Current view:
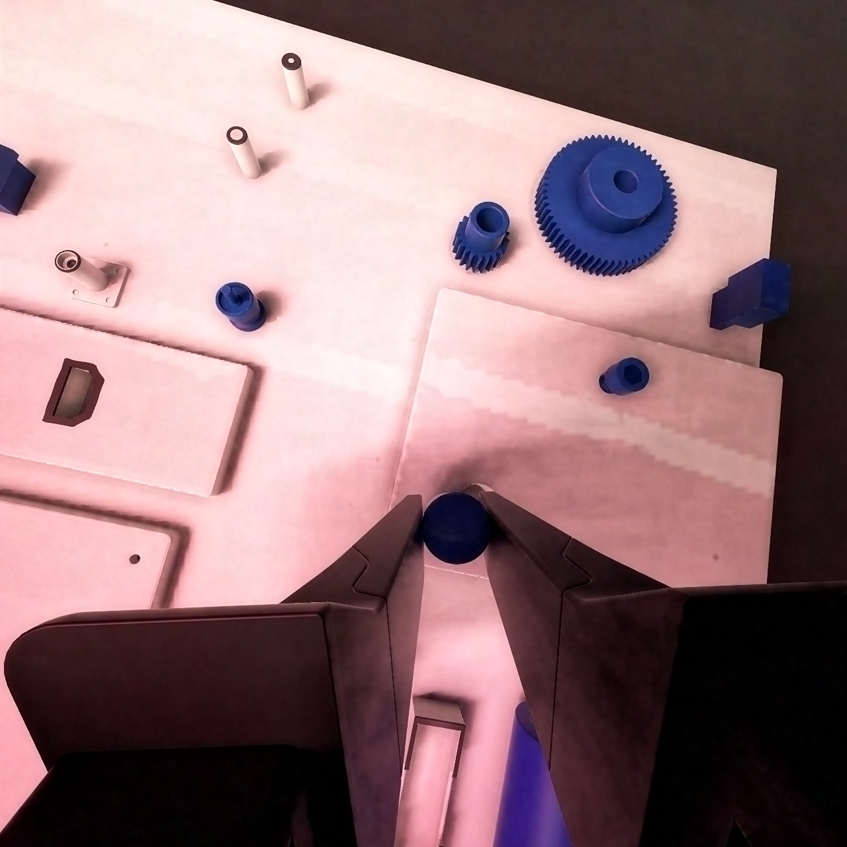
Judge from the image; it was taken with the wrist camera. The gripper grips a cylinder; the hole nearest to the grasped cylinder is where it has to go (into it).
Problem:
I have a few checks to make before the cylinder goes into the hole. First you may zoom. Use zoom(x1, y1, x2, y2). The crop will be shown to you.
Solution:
zoom(340, 430, 550, 640)
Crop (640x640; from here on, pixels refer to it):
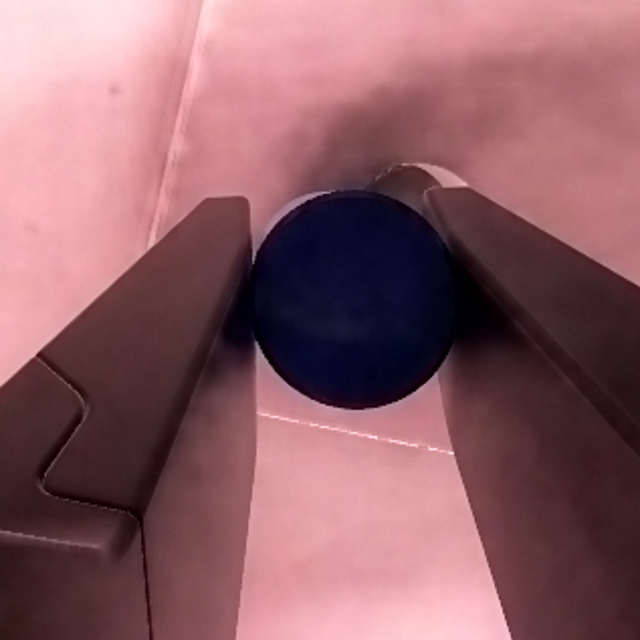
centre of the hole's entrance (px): (418, 234)
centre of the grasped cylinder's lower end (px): (326, 262)
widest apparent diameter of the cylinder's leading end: 142 px
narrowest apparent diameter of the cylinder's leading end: 137 px
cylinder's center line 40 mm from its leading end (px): (344, 286)
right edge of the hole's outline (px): (487, 233)
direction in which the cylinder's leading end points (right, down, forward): [0.02, 0.18, 0.98]
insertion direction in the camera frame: [-0.10, 0.13, 0.99]
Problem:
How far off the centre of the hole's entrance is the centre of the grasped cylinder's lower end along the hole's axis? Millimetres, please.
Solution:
Hard to tell from nearly end-on: probably 2 to 18 mm. A side view would help.
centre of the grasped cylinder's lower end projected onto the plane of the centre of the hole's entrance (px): (319, 258)
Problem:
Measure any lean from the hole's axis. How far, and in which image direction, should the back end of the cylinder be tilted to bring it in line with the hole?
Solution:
7° to the right
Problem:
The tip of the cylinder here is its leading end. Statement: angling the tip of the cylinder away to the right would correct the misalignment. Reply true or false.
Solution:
false
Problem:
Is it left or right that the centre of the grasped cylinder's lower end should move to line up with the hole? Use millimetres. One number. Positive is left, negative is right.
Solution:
-12.2
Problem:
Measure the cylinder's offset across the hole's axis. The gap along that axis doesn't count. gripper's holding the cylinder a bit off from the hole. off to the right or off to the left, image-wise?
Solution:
to the left
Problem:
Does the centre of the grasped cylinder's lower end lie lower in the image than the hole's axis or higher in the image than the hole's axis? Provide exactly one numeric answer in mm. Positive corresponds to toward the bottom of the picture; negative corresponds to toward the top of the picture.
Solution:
2.7
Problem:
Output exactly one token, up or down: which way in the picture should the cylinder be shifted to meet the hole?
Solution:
up
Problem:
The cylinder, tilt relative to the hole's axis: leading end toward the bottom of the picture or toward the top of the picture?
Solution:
down
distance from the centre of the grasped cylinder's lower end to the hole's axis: 12.5 mm
